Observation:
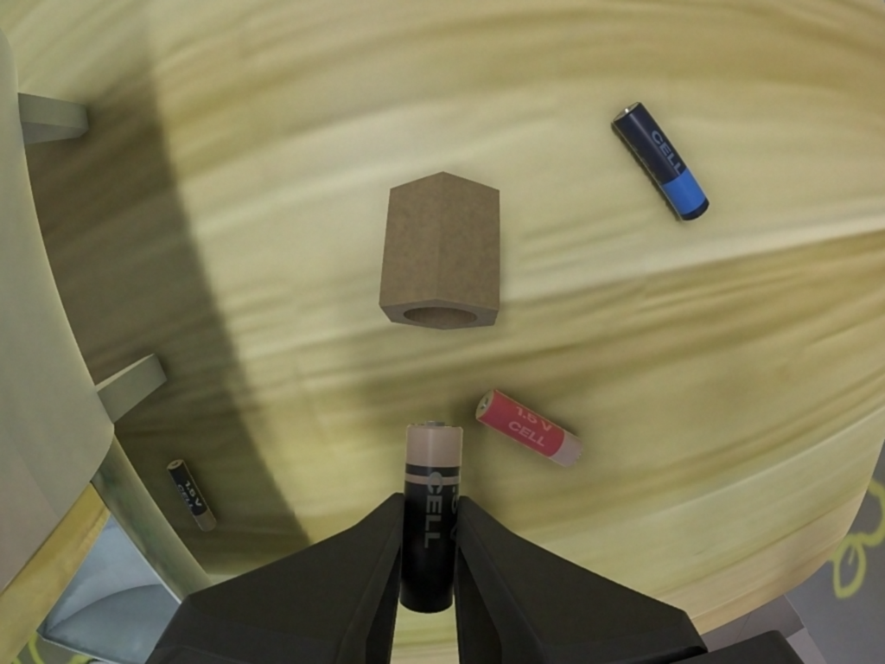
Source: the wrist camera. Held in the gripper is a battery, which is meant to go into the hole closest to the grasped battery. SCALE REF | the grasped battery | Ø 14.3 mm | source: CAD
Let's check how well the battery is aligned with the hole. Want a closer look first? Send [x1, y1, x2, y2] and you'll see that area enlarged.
[260, 220, 630, 590]
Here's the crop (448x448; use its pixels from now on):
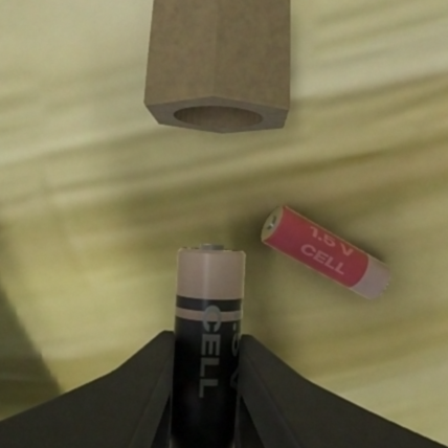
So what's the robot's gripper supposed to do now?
It's lined up and straight, so guide it straight in.
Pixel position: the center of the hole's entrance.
(218, 117)
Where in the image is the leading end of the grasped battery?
(212, 244)
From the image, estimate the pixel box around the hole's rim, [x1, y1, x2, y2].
[173, 105, 263, 127]
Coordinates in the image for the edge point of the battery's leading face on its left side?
(179, 242)
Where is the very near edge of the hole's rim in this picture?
(218, 106)
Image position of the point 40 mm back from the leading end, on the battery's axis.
(202, 423)
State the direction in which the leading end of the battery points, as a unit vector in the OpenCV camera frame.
[0.05, -0.98, 0.20]
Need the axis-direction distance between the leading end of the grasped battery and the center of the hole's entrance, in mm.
28 mm
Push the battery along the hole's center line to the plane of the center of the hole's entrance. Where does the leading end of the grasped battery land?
(218, 117)
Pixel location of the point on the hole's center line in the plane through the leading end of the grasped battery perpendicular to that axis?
(212, 244)
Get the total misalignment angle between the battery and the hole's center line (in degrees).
0°
